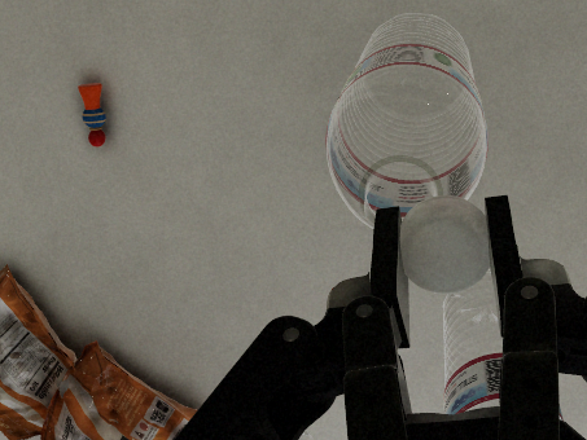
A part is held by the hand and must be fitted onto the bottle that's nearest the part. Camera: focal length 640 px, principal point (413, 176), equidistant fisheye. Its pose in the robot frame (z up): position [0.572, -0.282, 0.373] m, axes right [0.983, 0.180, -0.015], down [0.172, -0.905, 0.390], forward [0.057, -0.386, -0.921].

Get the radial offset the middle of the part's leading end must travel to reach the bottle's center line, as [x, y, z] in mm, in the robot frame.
[-14.8, 3.3, 0.0]
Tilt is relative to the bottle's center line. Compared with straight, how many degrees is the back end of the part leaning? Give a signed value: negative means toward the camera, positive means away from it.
-6°
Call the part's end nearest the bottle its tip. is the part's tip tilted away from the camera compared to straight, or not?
yes
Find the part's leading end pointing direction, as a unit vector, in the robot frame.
[0.04, -0.10, -0.99]
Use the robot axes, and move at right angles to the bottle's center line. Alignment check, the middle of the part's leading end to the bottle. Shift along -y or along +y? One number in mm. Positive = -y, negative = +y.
-3.3
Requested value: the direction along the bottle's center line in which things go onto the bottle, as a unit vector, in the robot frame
[0.00, 0.00, -1.00]
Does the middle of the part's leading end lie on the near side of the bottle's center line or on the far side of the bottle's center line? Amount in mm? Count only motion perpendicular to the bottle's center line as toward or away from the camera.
5.9 mm to the far side
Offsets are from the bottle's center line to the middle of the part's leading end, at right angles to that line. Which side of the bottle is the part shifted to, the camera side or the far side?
The far side, 5.9 mm.
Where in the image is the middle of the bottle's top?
(399, 209)
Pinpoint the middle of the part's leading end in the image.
(445, 238)
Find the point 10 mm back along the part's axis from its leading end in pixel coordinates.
(445, 252)
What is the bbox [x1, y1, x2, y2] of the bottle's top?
[364, 176, 435, 240]
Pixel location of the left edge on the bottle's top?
(363, 209)
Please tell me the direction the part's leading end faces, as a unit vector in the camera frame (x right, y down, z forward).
[0.03, -0.29, 0.96]
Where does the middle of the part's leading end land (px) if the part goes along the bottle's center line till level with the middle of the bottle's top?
(444, 226)
